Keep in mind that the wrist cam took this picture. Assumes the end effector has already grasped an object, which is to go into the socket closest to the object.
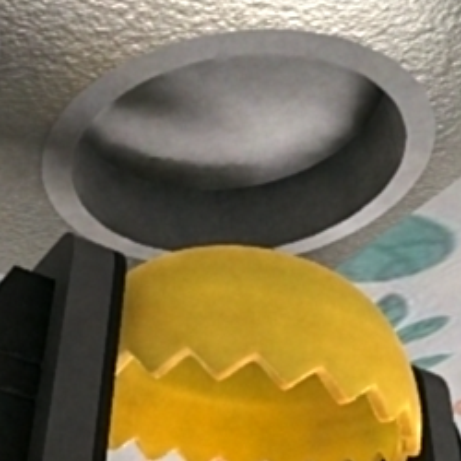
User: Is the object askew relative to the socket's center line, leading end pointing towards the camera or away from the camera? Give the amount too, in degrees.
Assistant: 1 deg towards
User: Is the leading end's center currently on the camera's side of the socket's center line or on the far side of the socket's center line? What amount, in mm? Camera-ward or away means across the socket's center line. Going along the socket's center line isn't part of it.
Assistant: 5 mm to the far side
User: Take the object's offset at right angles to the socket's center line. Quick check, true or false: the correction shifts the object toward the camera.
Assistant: True
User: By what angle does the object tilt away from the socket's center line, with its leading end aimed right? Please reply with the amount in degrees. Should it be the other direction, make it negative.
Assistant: 13
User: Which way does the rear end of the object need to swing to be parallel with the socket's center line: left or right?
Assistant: right
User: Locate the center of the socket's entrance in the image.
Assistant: [240, 170]
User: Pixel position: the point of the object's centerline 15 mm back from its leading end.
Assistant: [237, 389]
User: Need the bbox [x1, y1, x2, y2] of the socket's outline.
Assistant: [71, 53, 405, 254]
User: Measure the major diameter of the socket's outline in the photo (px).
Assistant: 336
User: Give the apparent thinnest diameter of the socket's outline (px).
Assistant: 197
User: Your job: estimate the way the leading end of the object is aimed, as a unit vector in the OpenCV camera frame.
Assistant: [0.12, -0.90, 0.43]
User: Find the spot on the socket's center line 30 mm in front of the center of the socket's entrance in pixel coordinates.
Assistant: [268, 367]
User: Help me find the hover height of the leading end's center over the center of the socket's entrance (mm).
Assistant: 16
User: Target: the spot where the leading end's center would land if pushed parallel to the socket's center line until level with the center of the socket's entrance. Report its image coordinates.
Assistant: [236, 192]
